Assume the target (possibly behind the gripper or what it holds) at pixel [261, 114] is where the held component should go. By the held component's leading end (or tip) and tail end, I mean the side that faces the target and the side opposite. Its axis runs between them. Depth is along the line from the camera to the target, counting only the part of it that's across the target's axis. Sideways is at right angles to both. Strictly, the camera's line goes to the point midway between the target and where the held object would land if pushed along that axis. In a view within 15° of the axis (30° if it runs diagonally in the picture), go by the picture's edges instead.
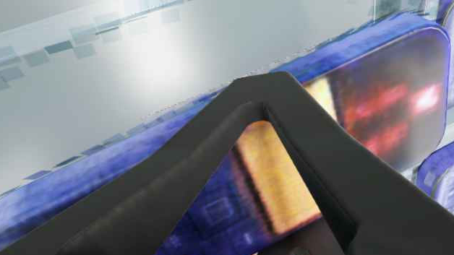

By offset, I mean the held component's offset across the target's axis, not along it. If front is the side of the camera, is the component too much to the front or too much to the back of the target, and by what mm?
Too much to the front, 5.7 mm.
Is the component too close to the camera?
Yes.
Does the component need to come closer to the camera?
No.
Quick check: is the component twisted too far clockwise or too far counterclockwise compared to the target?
counterclockwise
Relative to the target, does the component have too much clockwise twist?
No.
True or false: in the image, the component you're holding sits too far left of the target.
True
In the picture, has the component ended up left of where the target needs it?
Yes
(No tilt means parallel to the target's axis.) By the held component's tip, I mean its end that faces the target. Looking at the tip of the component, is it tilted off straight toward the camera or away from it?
Away
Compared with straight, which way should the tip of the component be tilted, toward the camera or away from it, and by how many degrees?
Toward the camera, 4°
